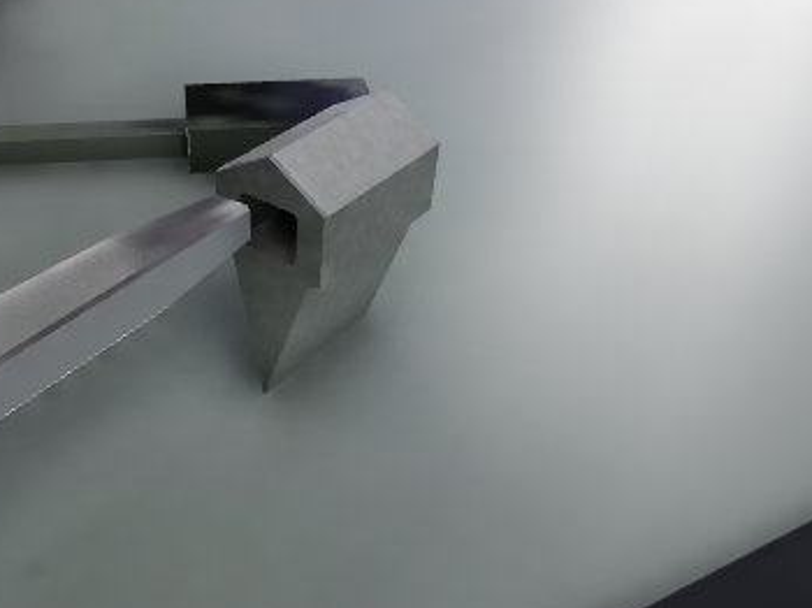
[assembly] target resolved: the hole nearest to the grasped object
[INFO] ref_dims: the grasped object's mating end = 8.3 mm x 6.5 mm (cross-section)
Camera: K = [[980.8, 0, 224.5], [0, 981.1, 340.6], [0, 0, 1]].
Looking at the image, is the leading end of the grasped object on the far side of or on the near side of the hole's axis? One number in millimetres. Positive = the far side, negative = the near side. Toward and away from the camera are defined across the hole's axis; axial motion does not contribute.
-1.2
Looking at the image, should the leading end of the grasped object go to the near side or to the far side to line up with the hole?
far side
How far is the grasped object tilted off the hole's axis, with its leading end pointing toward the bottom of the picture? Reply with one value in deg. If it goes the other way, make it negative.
0
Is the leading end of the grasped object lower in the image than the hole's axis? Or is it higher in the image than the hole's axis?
higher
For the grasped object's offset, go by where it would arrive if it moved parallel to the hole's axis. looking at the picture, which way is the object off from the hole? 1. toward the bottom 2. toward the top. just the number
2
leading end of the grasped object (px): [232, 217]
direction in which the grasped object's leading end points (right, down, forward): [0.67, -0.47, 0.58]
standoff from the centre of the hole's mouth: 4.9 mm
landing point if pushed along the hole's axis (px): [258, 201]
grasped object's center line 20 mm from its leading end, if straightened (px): [109, 291]
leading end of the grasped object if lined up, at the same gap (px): [241, 245]
